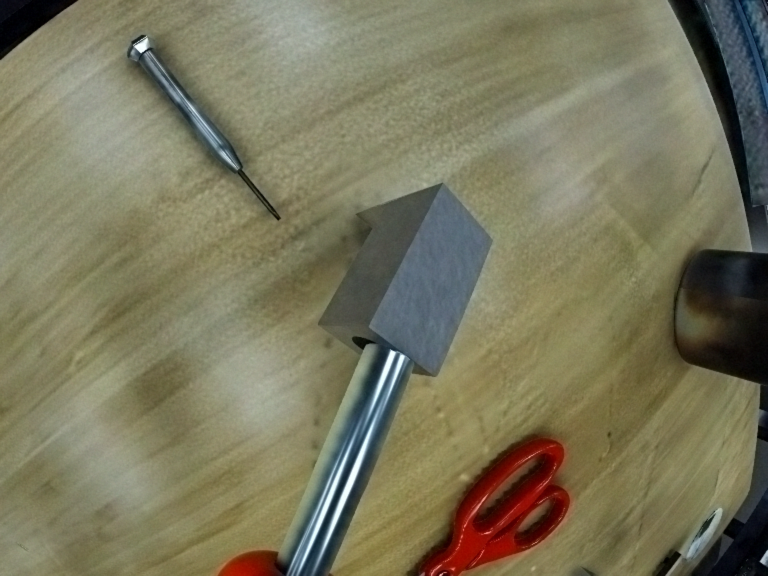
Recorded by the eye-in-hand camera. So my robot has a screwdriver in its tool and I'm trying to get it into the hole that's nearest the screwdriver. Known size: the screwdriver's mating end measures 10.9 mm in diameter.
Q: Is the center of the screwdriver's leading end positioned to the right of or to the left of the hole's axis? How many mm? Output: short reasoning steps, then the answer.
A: Leading end at (390, 353), hole at (375, 349)
Gap along the axis ≈ 0.9 mm
Pushed straight in, it lands at (392, 350)
Its miss has a component of 15.6 px right
Scale that way ≈ 4.69 px/mm
Offset = 15.6 / 4.69 = 3.3 mm
Final answer: right, 3.3 mm
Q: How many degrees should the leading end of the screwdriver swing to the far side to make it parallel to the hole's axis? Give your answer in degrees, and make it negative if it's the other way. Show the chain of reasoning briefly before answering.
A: If it were straight, the screwdriver would be seen about 75° from end-on
It's seen about 76° from end-on
Its back end leans 76 - 75 = 1° to the far side, so its leading end points to the near side
Final answer: +1
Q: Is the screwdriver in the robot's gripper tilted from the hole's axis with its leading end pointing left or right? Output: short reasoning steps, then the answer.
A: Leading end at (390, 353)
30 mm back along its center line: (334, 490)
If it were straight, that would be at (323, 486)
The difference has a component of 11.1 px right
At about 5.19 px/mm, that's 11.1 / 5.19 = 2.1 mm
Its back end leans asin(2.1 / 30) = 4° that way, so its leading end points left
Final answer: left
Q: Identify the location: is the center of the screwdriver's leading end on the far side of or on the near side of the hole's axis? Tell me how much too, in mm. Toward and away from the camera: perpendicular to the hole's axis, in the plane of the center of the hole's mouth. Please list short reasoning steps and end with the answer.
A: Leading end at (390, 353), hole at (375, 349)
Gap along the axis ≈ 0.9 mm
Pushed straight in, it lands at (392, 350)
Its miss has a component of 7.3 px to the near side
Scale that way ≈ 1.19 px/mm
Offset = 7.3 / 1.19 = 6.1 mm
Final answer: near side, 6.1 mm
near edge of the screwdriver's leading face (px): (394, 348)
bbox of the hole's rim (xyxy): [351, 336, 398, 362]
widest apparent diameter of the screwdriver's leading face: 52 px
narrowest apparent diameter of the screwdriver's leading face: 12 px
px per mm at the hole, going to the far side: 1.1
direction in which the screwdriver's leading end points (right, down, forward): [0.37, -0.85, 0.38]
